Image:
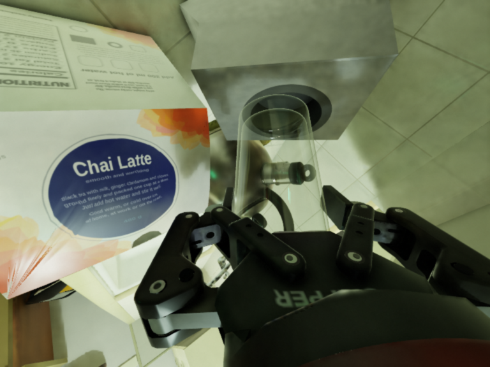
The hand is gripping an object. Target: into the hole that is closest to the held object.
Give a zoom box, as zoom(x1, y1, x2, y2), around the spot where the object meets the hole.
zoom(130, 40, 390, 300)
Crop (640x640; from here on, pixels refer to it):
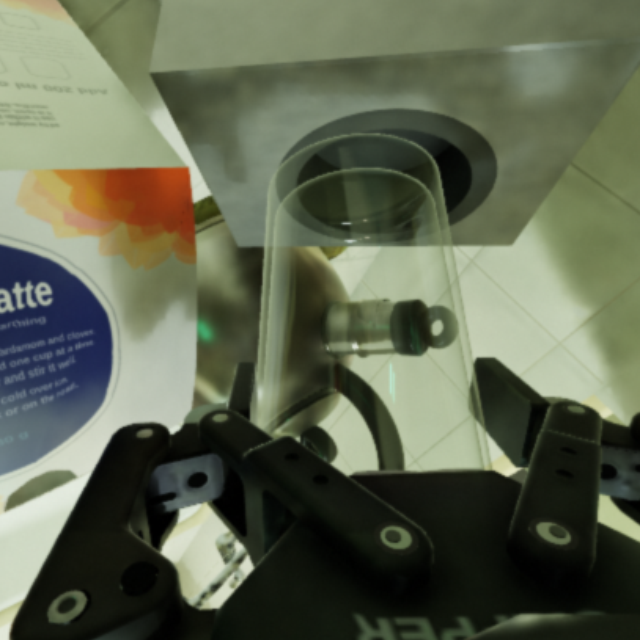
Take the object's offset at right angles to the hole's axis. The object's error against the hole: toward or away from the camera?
Toward
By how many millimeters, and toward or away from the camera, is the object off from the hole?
15.0 mm toward the camera.
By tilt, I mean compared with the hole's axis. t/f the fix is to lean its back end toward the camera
true
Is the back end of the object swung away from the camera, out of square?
Yes
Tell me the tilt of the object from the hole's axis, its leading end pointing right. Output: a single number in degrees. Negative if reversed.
-5.1
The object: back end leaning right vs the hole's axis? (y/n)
Yes
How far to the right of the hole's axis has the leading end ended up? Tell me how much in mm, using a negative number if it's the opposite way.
-12.7
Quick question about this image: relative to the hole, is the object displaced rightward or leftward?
It's displaced leftward.
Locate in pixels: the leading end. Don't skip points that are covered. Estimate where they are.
(350, 184)
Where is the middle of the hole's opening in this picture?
(380, 191)
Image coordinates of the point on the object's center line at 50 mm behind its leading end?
(357, 299)
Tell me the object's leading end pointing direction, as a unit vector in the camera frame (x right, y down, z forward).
[-0.02, -0.98, 0.19]
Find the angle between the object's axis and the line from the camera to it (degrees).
58.7 degrees
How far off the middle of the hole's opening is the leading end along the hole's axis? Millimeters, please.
6.6 mm
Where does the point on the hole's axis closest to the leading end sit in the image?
(380, 204)
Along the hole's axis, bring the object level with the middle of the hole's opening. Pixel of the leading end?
(351, 170)
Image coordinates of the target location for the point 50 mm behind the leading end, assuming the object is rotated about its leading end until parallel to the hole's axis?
(345, 297)
